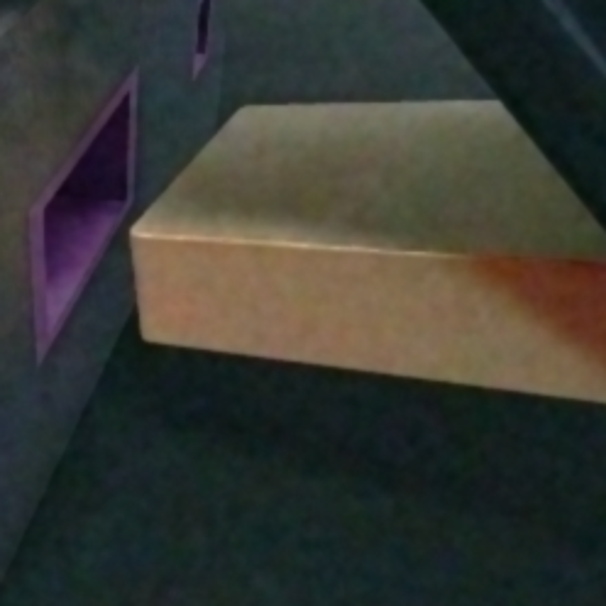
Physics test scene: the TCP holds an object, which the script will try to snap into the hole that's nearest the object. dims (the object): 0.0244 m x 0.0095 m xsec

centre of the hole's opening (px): (91, 204)
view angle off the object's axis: 68°
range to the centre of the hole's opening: 8.0 cm
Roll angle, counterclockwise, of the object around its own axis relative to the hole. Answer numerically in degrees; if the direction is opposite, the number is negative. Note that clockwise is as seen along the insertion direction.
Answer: 2
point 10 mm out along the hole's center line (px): (204, 214)
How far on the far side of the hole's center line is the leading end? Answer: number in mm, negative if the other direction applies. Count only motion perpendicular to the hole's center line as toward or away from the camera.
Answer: 0.2
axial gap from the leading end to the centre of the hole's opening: 9.0 mm
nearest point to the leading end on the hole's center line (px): (192, 213)
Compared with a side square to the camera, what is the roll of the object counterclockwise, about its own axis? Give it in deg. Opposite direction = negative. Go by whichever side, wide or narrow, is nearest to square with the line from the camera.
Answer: 27
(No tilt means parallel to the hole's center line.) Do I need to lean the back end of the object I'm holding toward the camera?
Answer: No.
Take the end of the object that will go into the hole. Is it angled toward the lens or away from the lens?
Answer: Away from the lens
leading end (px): (191, 217)
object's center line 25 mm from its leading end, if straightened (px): (515, 246)
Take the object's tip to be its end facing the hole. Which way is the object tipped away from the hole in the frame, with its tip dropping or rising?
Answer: dropping
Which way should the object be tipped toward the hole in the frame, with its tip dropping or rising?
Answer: rising
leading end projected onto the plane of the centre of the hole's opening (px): (91, 208)
